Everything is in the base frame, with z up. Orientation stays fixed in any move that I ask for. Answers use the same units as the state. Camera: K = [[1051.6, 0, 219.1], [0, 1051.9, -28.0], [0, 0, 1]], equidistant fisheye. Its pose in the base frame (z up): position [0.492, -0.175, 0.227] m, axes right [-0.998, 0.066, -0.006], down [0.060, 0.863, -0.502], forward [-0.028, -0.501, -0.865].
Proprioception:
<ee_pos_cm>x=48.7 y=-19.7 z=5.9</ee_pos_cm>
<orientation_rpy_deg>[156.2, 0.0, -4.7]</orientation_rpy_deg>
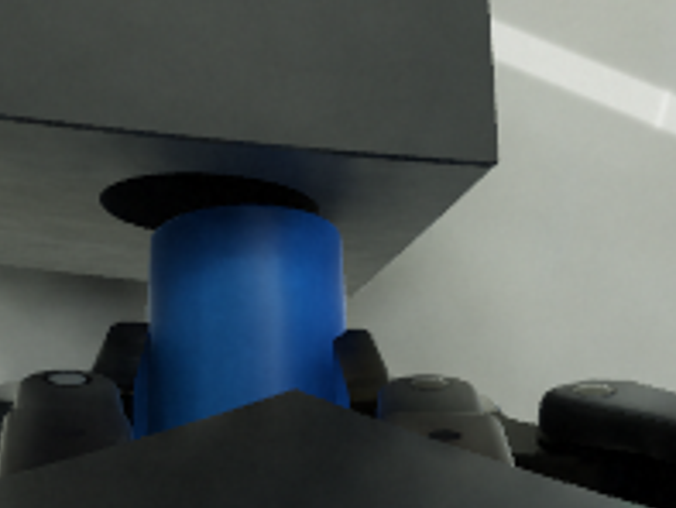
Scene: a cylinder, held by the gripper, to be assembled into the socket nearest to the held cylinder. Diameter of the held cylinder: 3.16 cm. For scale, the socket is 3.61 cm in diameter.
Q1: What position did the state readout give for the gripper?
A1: x=48.7 y=-19.7 z=5.9
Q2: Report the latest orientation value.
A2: [156.2, 0.0, -4.7]
